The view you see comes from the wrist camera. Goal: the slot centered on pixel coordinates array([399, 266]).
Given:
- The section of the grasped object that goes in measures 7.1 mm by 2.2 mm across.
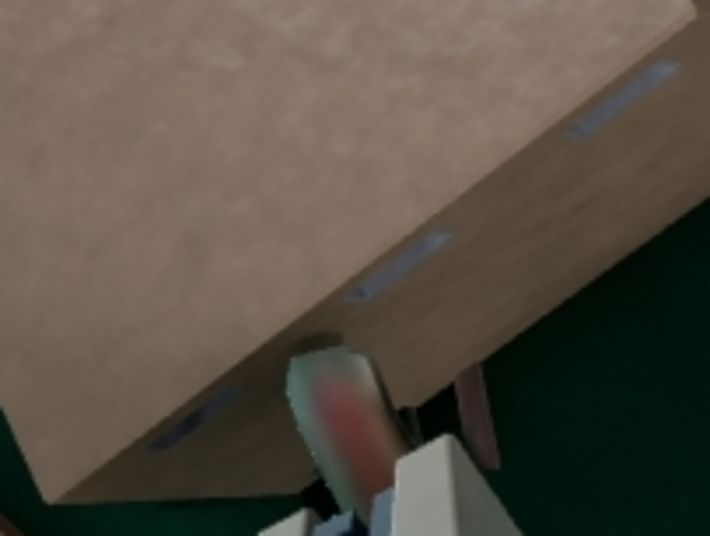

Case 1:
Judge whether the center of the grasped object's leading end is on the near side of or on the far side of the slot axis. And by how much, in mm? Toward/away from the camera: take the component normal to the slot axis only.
3 mm to the far side

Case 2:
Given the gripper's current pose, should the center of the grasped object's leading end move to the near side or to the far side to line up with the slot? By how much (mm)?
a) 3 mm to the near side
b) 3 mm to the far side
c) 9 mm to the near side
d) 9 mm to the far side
a

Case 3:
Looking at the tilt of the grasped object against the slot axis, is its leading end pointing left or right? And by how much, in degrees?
1 deg left

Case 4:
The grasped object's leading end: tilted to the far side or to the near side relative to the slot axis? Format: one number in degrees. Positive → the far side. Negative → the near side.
-8

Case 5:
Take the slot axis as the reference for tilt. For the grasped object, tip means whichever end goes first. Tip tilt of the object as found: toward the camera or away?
As found, the tip is tilted 8° toward the camera.
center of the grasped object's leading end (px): (309, 348)
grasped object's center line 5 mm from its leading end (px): (343, 409)
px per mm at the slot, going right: 14.2
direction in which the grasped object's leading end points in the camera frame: [-0.49, -0.84, 0.25]
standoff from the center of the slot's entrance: 1 mm
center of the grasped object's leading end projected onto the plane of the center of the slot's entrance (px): (301, 332)
